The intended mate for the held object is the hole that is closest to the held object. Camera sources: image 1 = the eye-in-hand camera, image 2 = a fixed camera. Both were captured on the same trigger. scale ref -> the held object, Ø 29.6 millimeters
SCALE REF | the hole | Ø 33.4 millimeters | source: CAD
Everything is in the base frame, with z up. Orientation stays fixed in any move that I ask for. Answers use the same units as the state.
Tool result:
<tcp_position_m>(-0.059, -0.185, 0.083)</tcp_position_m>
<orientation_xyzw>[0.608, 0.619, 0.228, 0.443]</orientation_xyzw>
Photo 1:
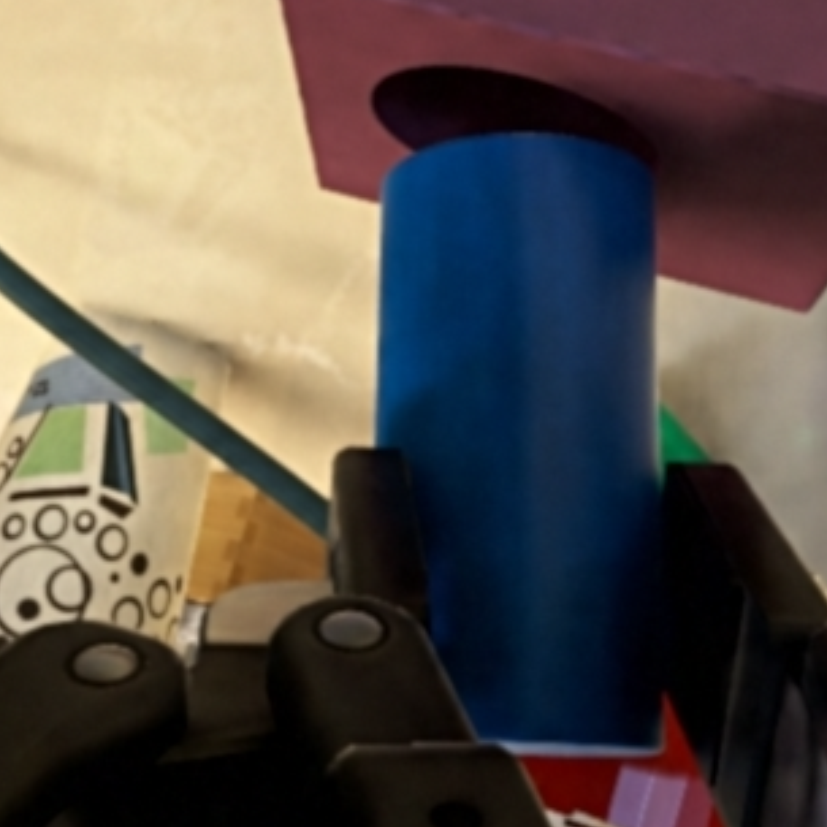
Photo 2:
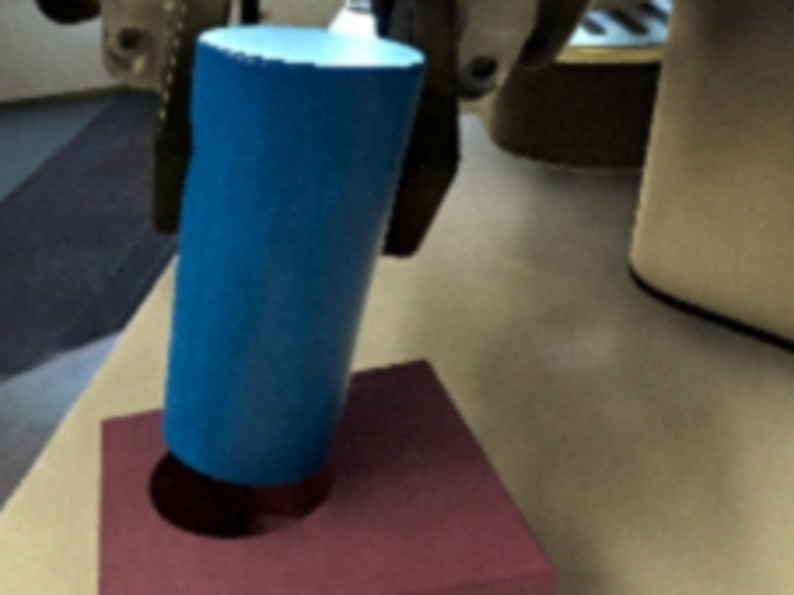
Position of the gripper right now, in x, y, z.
(-0.059, -0.185, 0.083)
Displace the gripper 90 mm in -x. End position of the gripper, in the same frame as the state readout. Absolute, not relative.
(-0.149, -0.185, 0.083)
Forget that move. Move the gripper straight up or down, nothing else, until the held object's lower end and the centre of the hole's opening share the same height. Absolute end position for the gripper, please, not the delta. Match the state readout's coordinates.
(-0.059, -0.185, 0.077)
